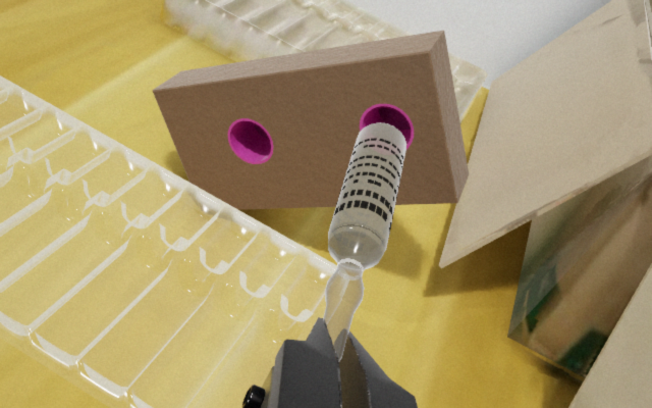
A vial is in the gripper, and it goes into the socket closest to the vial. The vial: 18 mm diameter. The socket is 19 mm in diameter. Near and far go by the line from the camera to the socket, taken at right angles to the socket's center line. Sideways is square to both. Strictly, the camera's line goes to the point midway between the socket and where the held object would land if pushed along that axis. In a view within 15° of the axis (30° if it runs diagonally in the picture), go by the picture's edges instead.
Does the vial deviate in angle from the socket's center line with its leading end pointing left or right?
Left
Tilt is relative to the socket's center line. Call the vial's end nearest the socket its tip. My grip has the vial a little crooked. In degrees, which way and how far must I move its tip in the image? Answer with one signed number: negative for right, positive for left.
-12°
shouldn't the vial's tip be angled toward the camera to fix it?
no
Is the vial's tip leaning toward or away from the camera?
It's leaning toward the camera.
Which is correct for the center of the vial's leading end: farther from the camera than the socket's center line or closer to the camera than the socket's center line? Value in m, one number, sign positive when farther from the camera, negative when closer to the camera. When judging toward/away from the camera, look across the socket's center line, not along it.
-0.0027
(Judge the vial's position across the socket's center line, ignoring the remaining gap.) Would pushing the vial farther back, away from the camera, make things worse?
No
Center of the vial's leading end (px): (381, 141)
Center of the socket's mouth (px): (386, 130)
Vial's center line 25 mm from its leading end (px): (370, 186)
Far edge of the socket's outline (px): (374, 148)
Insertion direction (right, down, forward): [0.37, -0.52, 0.77]
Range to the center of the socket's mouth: 23.4 cm
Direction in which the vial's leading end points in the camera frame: [0.21, -0.66, 0.72]
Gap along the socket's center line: 0.0126 m
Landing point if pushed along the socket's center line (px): (392, 126)
